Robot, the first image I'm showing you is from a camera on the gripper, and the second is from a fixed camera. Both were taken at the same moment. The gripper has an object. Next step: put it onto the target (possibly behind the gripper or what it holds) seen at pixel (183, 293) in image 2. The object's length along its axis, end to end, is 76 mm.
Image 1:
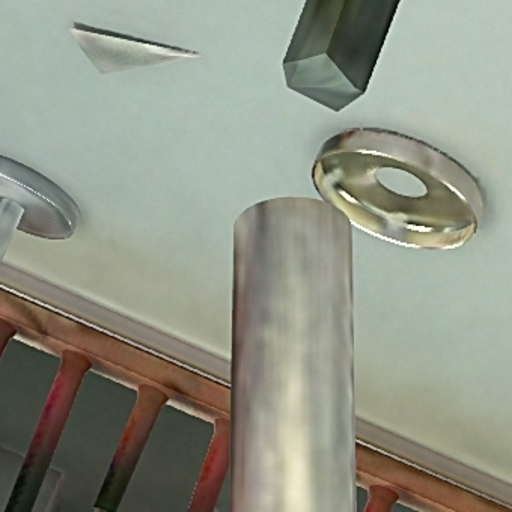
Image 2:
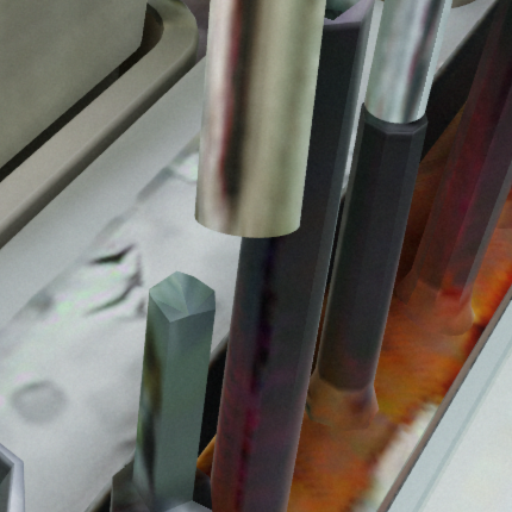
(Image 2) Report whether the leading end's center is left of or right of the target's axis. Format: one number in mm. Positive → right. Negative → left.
+6.6
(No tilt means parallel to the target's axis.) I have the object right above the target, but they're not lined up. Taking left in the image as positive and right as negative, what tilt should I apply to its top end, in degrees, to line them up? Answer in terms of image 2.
-2°
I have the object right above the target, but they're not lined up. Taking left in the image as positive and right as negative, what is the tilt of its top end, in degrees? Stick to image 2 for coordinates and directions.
2°
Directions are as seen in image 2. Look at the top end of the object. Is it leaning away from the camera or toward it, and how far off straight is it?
Away from the camera, 22 degrees
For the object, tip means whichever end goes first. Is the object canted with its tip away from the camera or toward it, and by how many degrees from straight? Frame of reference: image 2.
Tip toward the camera, 22°
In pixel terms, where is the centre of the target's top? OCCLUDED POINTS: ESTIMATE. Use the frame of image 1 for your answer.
[319, 86]
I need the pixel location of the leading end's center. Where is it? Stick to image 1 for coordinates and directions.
[292, 230]
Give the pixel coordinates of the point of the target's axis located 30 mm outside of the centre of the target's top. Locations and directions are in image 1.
[209, 351]
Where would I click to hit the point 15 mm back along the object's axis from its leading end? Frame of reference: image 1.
[292, 361]
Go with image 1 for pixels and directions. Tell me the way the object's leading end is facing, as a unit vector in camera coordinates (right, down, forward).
[0.01, -0.95, 0.30]
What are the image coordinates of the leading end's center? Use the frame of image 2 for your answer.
[247, 219]
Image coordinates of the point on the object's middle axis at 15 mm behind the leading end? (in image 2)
[259, 90]
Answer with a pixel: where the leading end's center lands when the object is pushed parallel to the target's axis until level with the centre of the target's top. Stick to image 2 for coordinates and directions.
[235, 296]
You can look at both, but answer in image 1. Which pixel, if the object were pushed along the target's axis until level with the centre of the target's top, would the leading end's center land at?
[336, 125]
